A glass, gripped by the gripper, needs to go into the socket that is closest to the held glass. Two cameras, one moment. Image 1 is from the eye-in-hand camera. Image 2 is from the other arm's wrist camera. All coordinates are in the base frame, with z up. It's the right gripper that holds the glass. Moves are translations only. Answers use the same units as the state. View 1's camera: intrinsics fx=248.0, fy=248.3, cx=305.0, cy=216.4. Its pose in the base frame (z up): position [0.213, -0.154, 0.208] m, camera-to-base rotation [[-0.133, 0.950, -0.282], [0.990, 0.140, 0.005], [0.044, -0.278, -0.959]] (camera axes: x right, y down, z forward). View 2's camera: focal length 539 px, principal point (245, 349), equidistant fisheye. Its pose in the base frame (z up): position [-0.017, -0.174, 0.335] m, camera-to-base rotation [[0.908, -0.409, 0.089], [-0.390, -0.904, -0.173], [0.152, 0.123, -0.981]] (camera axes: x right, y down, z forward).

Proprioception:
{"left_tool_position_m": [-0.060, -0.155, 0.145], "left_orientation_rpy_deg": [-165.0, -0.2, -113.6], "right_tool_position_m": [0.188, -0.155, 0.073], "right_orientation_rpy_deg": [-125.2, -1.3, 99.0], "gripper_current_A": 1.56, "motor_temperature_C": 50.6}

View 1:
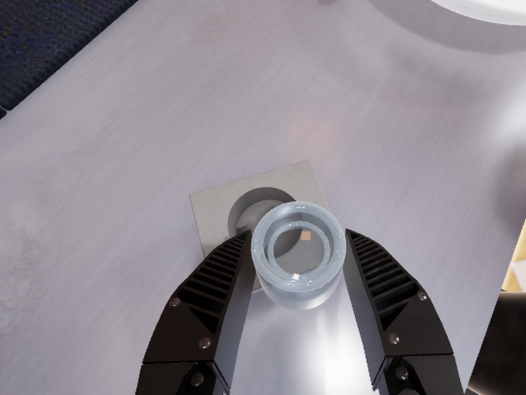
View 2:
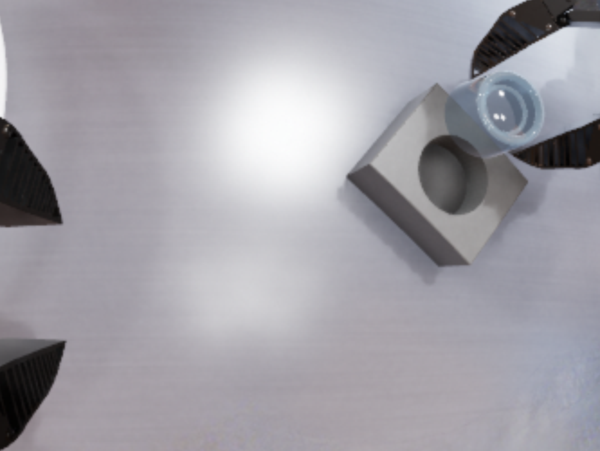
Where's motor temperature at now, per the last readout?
50.6 C

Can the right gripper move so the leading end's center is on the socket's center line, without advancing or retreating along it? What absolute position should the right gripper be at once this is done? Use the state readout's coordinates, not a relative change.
[0.160, -0.182, 0.073]

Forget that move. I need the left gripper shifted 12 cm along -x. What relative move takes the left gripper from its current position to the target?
[-0.120, 0.000, 0.000]
